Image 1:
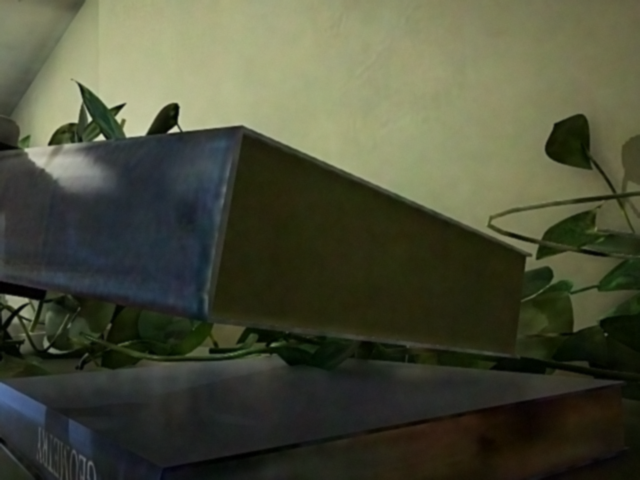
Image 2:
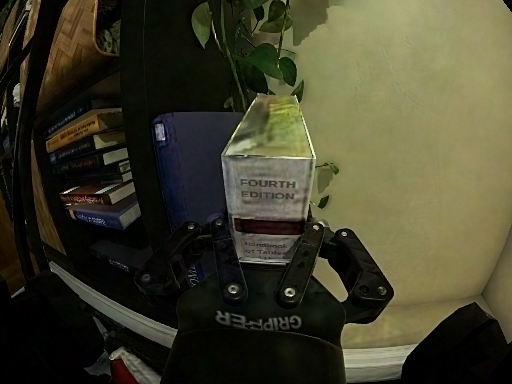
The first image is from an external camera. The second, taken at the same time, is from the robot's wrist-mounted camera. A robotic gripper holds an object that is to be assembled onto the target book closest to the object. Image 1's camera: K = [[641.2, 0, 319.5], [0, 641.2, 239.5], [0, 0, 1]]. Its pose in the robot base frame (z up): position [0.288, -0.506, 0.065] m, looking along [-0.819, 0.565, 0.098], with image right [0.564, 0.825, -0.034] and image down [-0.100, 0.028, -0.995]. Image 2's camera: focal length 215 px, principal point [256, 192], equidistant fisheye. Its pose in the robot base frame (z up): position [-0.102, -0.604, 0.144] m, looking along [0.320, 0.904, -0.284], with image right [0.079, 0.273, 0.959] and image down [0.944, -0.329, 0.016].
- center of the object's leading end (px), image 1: [208, 309]
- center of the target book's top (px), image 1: [266, 380]
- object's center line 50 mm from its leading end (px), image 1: [226, 209]
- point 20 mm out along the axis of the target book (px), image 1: [265, 339]
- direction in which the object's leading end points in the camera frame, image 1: [-0.15, 0.98, -0.11]
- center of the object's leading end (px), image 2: [251, 206]
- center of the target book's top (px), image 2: [232, 206]
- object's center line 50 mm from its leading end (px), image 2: [292, 208]
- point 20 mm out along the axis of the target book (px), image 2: [246, 207]
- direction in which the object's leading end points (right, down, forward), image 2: [-0.99, -0.05, 0.10]
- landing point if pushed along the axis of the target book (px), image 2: [224, 205]
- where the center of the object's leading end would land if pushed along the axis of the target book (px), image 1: [209, 383]
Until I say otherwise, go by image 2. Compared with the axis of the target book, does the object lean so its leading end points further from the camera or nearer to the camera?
nearer
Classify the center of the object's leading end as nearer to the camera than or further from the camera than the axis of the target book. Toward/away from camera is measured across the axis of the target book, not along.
nearer
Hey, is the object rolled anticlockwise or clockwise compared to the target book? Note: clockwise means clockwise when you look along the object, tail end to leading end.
anticlockwise
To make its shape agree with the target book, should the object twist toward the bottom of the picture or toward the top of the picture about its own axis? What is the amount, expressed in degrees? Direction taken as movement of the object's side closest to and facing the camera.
up, 15°
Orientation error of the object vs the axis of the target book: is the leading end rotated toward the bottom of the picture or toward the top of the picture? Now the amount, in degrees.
up, 1°
